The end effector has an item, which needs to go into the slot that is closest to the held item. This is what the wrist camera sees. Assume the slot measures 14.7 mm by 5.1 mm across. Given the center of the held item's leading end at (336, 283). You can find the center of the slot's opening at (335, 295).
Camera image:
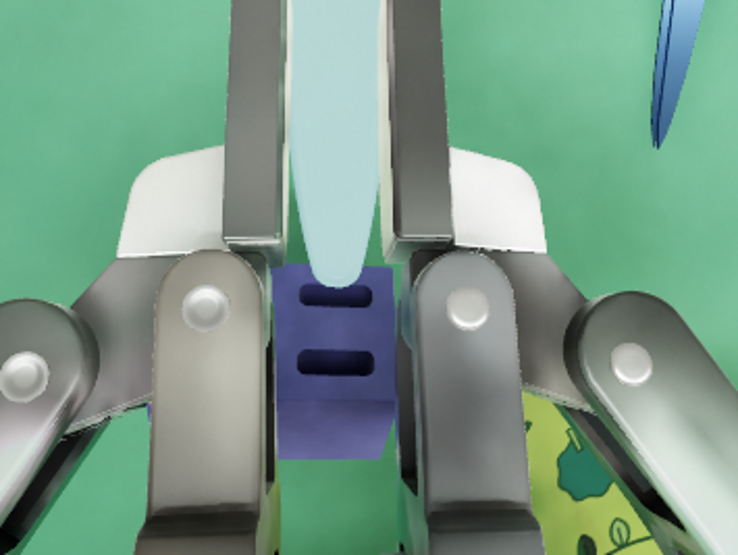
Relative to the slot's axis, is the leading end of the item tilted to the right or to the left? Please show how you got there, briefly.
Leading end at (336, 283)
50 mm back along its center line: (336, 98)
If it were straight, that would be at (367, 117)
The difference has a component of 33.5 px to the left
At about 6.34 px/mm, that's 33.5 / 6.34 = 5.3 mm
Its back end leans asin(5.3 / 50) = 6° that way, so its leading end points to the right
Final answer: right
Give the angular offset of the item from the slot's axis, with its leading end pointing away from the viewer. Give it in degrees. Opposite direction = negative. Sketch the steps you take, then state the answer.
If it were straight, the item would be seen about 31° from end-on
It's seen about 35° from end-on
Its back end leans 35 - 31 = 4° away from the viewer, so its leading end points toward the viewer
Final answer: -4
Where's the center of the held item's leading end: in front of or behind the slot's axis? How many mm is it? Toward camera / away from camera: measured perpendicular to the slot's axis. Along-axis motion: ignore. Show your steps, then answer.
Leading end at (336, 283), slot at (335, 295)
Gap along the axis ≈ 0.6 mm
Pushed straight in, it lands at (336, 285)
Its miss has a component of 10.3 px away from the viewer
Scale that way ≈ 4.4 px/mm
Offset = 10.3 / 4.4 = 2.3 mm
Final answer: 2.3 mm behind
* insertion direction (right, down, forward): [-0.15, 0.68, 0.72]
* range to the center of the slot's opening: 16.6 cm
